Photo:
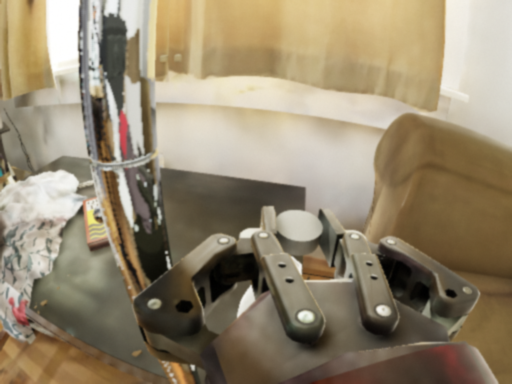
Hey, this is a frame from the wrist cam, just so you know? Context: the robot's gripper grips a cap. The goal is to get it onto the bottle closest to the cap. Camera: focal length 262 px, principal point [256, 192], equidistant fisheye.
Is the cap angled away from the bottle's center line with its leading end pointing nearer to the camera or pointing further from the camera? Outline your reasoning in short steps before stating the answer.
Leading end at [296, 238]
10 mm back along its center line: [298, 227]
If it were straight, that would be at [298, 226]
The difference has a component of 0.7 px nearer to the camera
At about 0.94 px/mm, that's 0.7 / 0.94 = 0.7 mm
Its upper end leans asin(0.7 / 10) = 4° that way, so its leading end points further from the camera
So: Further
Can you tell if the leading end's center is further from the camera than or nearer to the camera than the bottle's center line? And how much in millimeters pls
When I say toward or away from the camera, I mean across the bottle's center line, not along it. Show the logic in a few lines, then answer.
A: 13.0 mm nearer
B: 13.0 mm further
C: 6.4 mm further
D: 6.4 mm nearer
Leading end at [296, 238], bottle at [284, 267]
Gap along the axis ≈ 20.3 mm
Pushed straight on, it lands at [291, 261]
Its miss has a component of 6.5 px further from the camera
Scale that way ≈ 1.01 px/mm
Offset = 6.5 / 1.01 = 6.4 mm
So: C
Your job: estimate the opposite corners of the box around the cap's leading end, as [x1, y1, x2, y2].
[273, 224, 318, 255]
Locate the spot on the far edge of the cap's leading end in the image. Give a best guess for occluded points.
[298, 224]
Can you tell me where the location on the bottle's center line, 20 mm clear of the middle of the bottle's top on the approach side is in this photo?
[288, 244]
